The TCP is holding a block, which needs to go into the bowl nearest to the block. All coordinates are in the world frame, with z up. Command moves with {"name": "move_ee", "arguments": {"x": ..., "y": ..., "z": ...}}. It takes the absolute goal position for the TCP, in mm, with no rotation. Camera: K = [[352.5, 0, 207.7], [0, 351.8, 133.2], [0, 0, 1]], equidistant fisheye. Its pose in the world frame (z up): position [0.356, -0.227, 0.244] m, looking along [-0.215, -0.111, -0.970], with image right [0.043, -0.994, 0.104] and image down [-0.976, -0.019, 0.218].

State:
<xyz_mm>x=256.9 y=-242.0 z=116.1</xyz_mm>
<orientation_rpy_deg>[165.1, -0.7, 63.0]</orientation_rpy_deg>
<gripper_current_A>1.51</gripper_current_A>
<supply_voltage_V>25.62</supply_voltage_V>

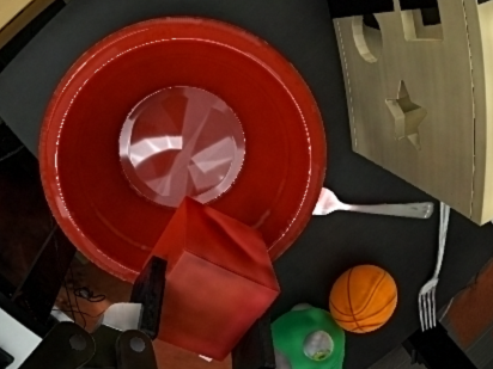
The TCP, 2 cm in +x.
{"name": "move_ee", "arguments": {"x": 276.9, "y": -242.0, "z": 116.1}}
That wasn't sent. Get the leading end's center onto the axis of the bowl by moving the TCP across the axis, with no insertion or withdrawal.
{"name": "move_ee", "arguments": {"x": 287.9, "y": -234.6, "z": 116.1}}
